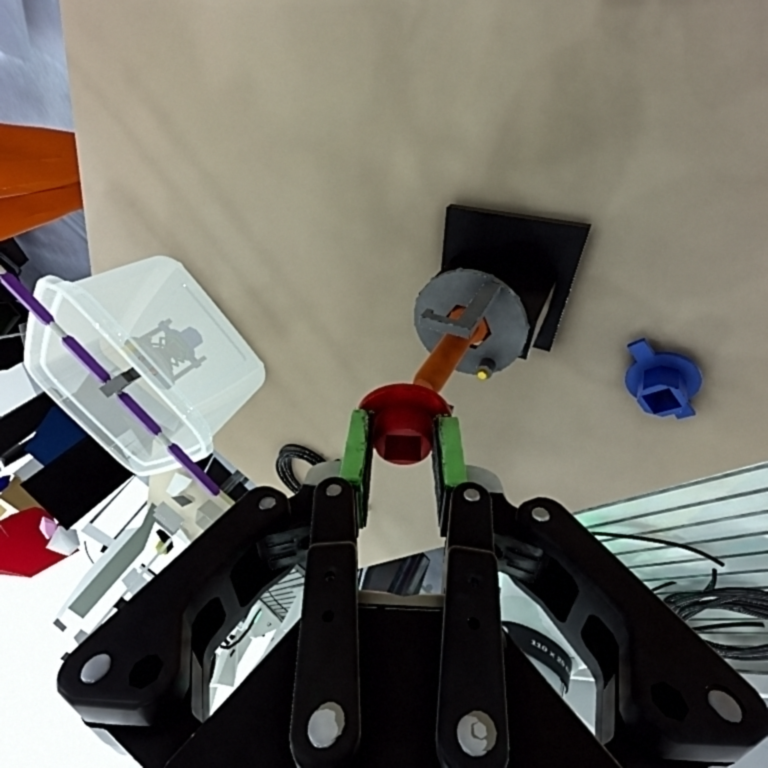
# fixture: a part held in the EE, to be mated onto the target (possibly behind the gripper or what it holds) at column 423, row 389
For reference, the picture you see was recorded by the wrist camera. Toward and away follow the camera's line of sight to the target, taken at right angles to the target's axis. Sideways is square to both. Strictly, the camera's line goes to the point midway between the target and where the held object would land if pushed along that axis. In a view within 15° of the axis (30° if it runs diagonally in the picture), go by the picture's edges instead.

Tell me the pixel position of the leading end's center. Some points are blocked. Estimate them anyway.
(403, 418)

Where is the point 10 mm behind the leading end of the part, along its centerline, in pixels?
(403, 436)

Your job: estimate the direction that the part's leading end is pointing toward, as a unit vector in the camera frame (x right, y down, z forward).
[0.06, -0.65, 0.76]

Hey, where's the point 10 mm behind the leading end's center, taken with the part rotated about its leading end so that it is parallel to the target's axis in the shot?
(392, 434)

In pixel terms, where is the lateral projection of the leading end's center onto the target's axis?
(403, 418)

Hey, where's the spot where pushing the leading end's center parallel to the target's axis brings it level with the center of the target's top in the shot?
(423, 389)

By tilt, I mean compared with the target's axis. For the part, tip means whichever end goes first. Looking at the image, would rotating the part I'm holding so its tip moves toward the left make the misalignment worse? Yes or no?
Yes

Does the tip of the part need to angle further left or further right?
Further right

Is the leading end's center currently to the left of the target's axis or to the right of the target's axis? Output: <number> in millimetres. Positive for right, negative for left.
0.2

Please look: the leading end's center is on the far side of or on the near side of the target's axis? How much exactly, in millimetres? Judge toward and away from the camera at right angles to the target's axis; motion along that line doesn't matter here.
0.3 mm to the near side

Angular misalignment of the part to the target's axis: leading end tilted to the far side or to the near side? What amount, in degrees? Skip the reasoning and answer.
10° to the far side

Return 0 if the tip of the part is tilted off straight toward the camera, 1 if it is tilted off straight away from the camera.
1
